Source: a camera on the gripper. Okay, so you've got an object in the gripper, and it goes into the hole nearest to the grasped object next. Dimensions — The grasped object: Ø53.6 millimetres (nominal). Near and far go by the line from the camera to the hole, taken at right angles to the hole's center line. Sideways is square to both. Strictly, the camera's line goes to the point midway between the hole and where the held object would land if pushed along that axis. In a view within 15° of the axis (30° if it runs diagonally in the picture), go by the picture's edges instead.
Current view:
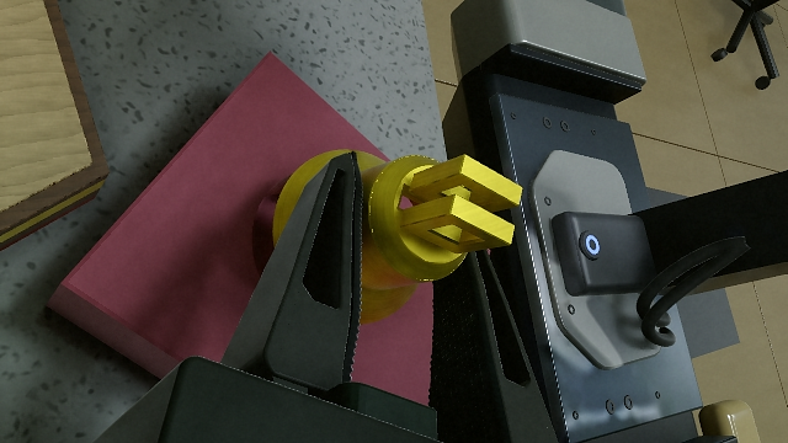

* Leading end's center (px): [356, 235]
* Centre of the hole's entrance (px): [330, 247]
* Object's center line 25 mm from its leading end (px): [400, 223]
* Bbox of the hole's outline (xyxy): [251, 169, 398, 330]
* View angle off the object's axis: 30°
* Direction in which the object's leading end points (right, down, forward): [-0.53, 0.15, 0.83]
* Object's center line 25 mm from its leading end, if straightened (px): [404, 211]
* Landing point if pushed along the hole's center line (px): [329, 249]
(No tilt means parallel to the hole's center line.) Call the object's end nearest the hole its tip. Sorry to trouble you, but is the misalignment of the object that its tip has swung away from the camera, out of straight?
Yes
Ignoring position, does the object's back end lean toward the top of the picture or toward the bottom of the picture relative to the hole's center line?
Down
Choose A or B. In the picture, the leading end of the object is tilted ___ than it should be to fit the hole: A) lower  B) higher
B
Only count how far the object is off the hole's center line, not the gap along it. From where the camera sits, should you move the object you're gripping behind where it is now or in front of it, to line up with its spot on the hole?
Behind
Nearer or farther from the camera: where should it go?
farther
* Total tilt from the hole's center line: 9°
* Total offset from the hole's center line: 1.0 mm
